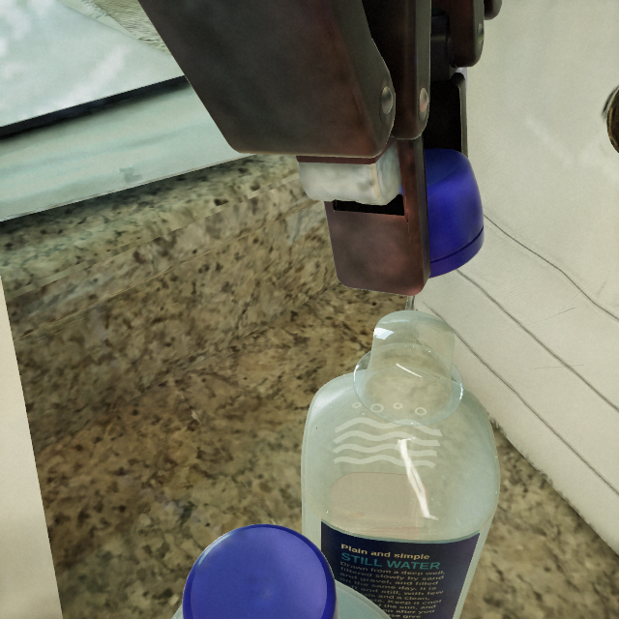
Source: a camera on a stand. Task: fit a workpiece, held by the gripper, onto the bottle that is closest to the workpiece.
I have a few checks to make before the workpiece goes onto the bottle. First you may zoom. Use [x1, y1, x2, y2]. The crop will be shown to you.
[310, 150, 580, 420]
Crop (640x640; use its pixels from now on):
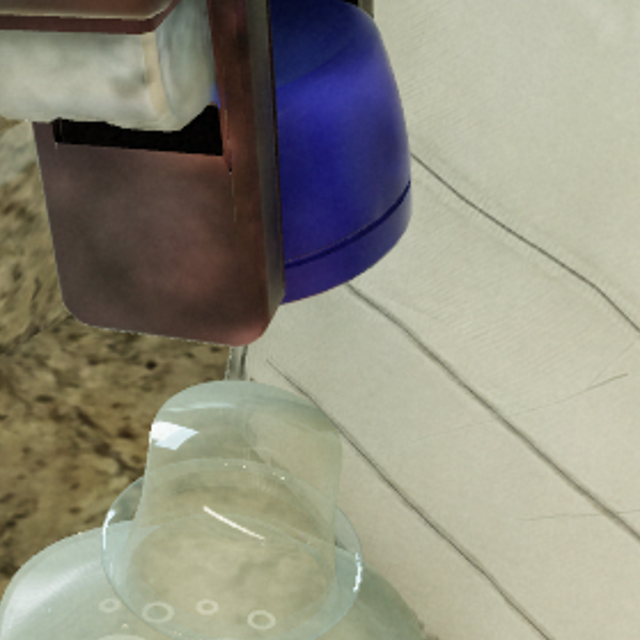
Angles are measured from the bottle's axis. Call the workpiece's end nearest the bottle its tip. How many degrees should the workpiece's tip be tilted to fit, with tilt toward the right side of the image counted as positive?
-20°
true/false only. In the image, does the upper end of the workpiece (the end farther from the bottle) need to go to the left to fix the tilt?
false
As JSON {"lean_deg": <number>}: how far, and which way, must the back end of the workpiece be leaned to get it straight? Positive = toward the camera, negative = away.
{"lean_deg": 4}
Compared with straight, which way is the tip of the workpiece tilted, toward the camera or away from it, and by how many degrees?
Toward the camera, 4°
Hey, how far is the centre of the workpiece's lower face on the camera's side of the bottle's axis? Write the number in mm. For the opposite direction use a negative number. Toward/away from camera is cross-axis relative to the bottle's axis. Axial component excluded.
0.5
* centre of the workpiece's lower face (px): (277,240)
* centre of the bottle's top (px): (245,442)
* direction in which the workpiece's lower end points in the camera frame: [0.32, 0.81, 0.49]
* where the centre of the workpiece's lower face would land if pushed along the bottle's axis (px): (248,445)
